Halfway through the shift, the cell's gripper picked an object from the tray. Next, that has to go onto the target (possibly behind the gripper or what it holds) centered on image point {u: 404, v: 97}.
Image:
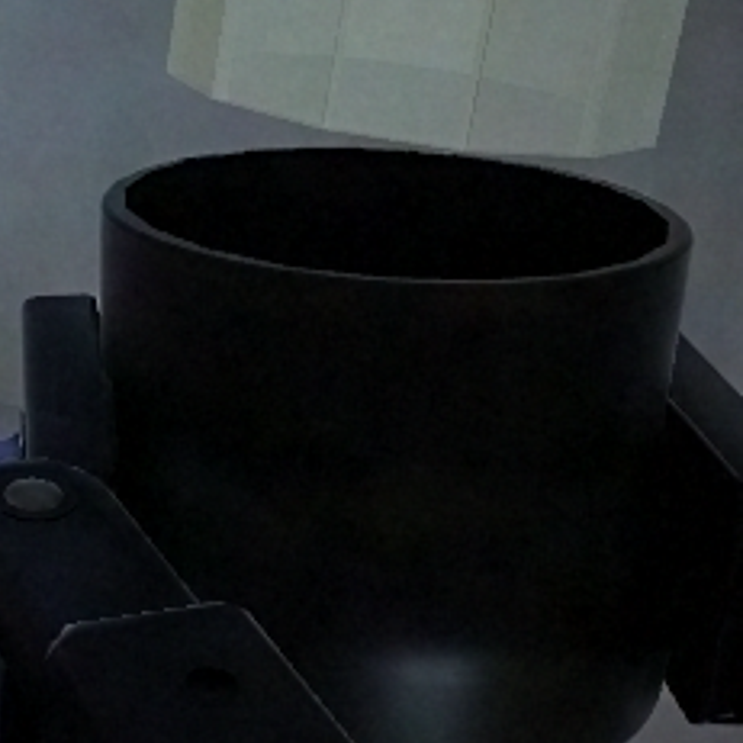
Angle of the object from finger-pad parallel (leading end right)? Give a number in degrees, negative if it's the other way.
0

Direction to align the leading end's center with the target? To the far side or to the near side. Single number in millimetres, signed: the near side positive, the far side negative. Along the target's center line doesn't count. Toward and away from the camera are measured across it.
-11.9

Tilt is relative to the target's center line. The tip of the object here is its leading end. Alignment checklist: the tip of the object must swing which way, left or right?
right

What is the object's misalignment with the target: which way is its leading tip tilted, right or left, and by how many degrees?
Left, 6 degrees
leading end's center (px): (386, 202)
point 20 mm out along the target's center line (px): (365, 313)

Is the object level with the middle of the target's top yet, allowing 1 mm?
no
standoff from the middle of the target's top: 6.8 mm
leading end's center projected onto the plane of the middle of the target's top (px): (401, 122)
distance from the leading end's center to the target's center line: 11.9 mm
